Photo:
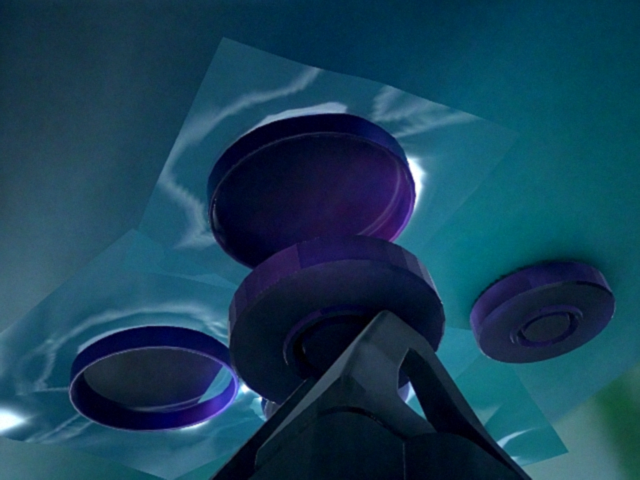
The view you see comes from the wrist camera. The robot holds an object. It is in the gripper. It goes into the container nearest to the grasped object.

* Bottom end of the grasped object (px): (331, 310)
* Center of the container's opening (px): (313, 212)
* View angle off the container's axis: 47°
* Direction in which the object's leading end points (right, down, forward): [-0.15, -0.64, 0.76]
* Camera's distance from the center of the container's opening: 21.5 cm
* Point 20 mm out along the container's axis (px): (323, 265)
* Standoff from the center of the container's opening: 35.8 mm
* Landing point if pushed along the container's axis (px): (313, 212)
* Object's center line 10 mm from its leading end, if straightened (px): (337, 342)

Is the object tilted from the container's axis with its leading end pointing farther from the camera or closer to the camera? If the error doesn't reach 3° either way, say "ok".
Farther

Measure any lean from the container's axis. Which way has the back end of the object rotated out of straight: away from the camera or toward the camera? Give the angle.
Toward the camera, 9°
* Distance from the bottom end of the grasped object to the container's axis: 0.1 mm
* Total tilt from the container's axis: 9°
